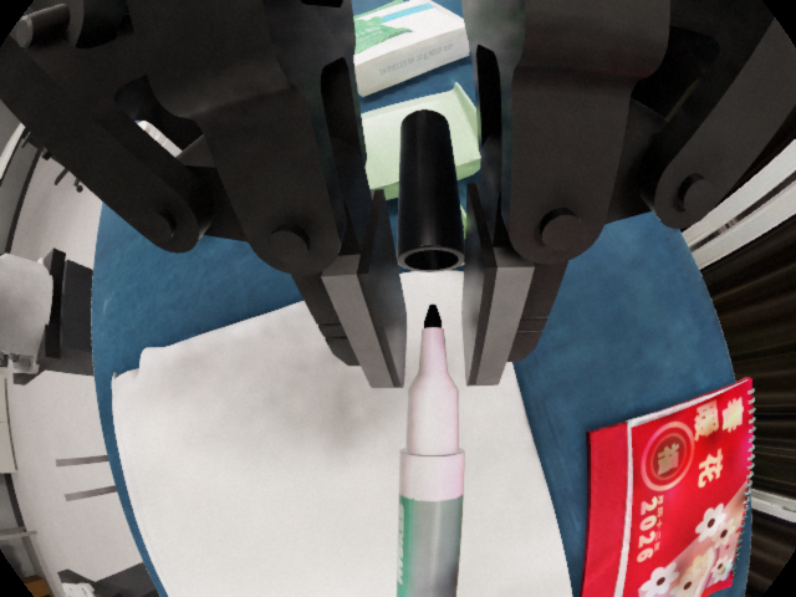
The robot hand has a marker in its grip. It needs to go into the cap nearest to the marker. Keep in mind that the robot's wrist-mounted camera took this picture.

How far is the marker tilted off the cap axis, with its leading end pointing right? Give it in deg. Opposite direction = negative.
0.7
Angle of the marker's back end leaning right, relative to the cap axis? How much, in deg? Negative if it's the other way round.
-0.7
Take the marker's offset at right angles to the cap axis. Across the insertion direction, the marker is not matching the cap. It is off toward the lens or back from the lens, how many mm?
Back from the lens, 6 mm.
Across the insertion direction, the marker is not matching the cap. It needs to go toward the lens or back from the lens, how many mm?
Toward the lens, 6 mm.
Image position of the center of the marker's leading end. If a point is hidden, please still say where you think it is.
(432, 304)
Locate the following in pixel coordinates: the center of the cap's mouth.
(431, 260)
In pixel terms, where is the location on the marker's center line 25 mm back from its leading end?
(432, 411)
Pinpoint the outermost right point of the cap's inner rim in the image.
(458, 260)
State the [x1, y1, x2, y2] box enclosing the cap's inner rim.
[404, 250, 458, 270]
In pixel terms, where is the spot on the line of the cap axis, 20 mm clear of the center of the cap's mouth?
(433, 349)
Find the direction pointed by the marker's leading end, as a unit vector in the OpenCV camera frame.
[0.02, -0.96, 0.28]
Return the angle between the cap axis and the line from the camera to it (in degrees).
68.2
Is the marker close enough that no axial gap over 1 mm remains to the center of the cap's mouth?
no
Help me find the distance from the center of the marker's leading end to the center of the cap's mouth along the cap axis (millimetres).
9
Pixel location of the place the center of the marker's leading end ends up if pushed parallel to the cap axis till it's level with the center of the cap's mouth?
(431, 270)
